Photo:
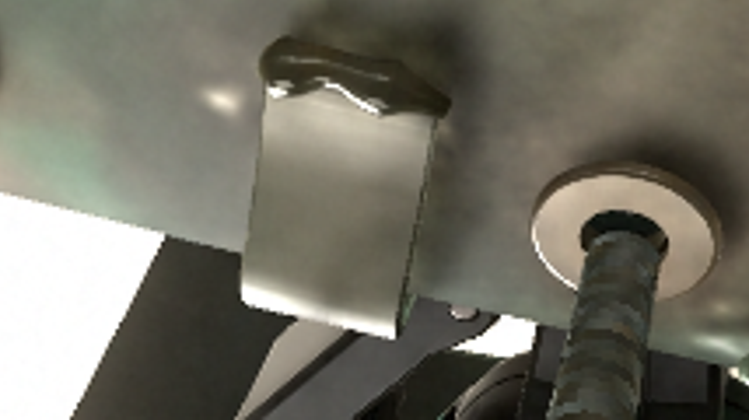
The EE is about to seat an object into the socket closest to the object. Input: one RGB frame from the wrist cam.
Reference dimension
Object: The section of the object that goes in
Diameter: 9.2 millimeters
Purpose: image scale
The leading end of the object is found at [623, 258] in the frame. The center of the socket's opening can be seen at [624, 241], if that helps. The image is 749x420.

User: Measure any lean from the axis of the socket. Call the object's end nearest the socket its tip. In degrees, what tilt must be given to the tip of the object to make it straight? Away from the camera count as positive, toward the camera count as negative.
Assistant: -10°

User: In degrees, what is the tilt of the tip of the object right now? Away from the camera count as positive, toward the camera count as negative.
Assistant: +10°

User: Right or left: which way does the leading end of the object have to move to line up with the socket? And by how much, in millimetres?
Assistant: 0.3 mm left

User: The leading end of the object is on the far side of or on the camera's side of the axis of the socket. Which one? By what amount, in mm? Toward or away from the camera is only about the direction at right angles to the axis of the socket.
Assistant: 2.2 mm to the camera's side

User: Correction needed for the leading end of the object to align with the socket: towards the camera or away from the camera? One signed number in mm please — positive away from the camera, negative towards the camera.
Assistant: 2.2
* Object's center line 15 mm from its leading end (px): [606, 342]
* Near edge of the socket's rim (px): [630, 210]
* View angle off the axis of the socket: 47°
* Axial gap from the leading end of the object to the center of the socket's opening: 4.7 mm
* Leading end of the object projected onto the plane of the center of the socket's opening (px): [628, 229]
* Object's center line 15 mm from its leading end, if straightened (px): [604, 358]
